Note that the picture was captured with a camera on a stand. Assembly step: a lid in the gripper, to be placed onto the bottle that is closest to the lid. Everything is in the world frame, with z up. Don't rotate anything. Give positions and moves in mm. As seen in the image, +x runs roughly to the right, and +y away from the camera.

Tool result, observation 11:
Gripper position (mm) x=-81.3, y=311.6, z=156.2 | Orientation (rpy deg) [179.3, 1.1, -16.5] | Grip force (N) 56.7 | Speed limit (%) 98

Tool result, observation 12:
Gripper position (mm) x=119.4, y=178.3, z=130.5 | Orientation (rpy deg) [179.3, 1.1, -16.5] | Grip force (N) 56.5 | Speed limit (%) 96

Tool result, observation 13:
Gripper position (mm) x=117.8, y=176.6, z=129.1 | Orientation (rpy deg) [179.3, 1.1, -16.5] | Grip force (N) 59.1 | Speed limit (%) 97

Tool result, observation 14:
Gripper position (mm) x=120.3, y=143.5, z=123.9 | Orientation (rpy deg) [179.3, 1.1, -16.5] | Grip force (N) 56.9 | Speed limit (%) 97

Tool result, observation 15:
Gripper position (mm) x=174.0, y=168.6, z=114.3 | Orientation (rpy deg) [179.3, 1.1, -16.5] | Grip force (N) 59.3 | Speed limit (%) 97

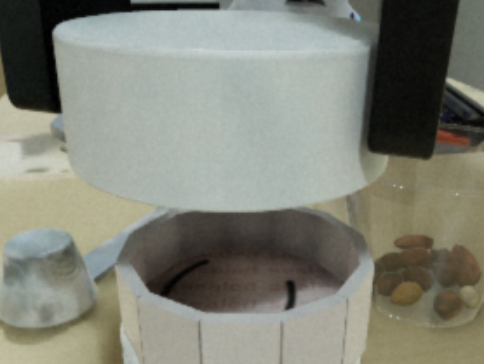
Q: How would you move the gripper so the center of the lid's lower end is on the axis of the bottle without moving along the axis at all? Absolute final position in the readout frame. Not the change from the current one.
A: x=176.4, y=166.1, z=114.3
